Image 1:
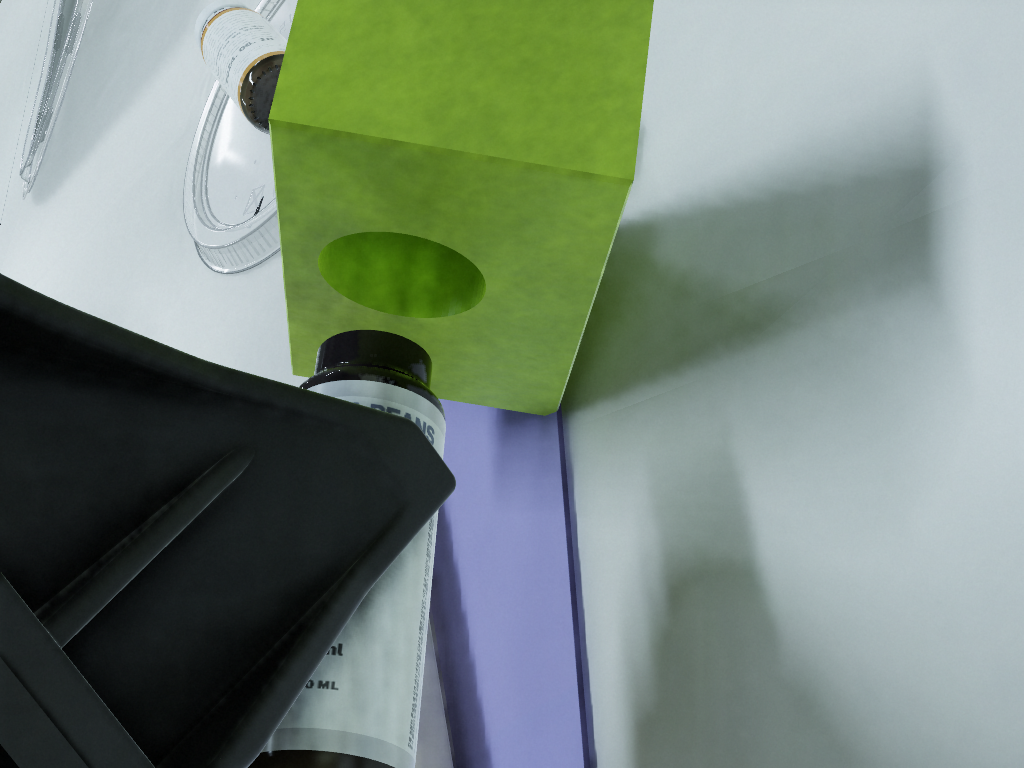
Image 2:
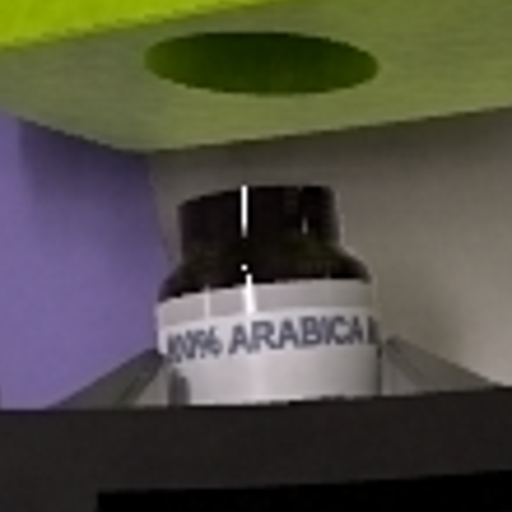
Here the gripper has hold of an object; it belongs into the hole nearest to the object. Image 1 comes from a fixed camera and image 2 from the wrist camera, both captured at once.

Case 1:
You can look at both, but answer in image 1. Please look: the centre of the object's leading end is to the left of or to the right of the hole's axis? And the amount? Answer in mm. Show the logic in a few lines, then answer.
Leading end at [374, 362], hole at [402, 277]
Gap along the axis ≈ 16.6 mm
Pushed straight in, it lands at [392, 271]
Its miss has a component of 10.8 px to the left
Scale that way ≈ 6.15 px/mm
Offset = 10.8 / 6.15 = 1.8 mm
=> 1.8 mm left

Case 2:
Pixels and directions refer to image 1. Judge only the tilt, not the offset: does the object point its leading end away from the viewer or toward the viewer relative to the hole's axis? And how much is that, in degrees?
7 deg away

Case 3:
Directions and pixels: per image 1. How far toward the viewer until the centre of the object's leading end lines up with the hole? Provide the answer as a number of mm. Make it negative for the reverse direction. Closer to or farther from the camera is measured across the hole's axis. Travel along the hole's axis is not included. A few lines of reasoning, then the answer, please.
Image 1: leading end at [374, 362], hole at [402, 277]
Image 2: leading end at [256, 203], hole at [260, 65]
Let g be the gap along the axis, d the offset away from image 1's camera, and s the offset to the right in image 1
s ≈ -1.8 mm
In image 1 it looks 14.0 mm out along the axis: 0.88 g + 0.48 d = 14.0
In image 2 it looks 0.2 mm across the axis (right is positive): -0.85 d + 0.53 s = 0.2
Solving: g = 16.6 mm, d = -1.4 mm
=> -1.4
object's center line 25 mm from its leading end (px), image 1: [357, 503]
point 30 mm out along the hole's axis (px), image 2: [249, 323]
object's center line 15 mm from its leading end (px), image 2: [269, 335]
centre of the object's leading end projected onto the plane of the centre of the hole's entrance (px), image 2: [262, 60]
